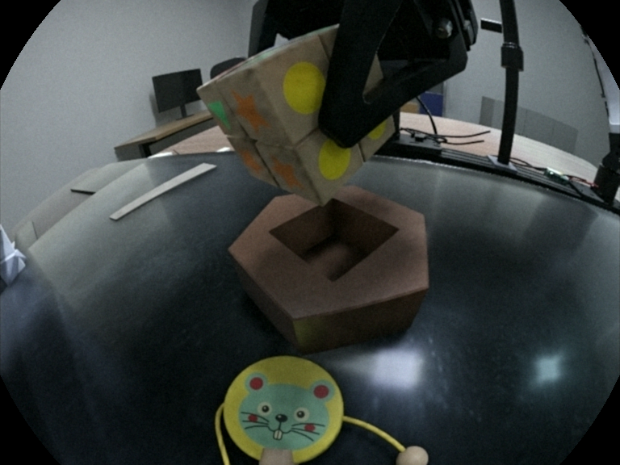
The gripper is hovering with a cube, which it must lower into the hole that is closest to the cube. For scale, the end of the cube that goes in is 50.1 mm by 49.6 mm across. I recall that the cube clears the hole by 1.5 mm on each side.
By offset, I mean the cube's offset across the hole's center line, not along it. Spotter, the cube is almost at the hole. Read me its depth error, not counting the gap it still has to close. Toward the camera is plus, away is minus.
+1.8 mm
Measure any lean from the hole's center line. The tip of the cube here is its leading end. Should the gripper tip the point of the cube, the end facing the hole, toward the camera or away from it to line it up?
Toward the camera
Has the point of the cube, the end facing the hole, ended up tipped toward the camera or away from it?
Away from it
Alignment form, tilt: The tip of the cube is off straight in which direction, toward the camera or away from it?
The tip is off straight by 14° away from the camera.
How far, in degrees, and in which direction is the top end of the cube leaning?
16° to the left
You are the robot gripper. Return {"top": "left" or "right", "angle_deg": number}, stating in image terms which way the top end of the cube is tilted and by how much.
{"top": "left", "angle_deg": 16}
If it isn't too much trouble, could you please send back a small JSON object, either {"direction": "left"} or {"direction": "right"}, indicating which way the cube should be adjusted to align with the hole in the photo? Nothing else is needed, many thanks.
{"direction": "right"}
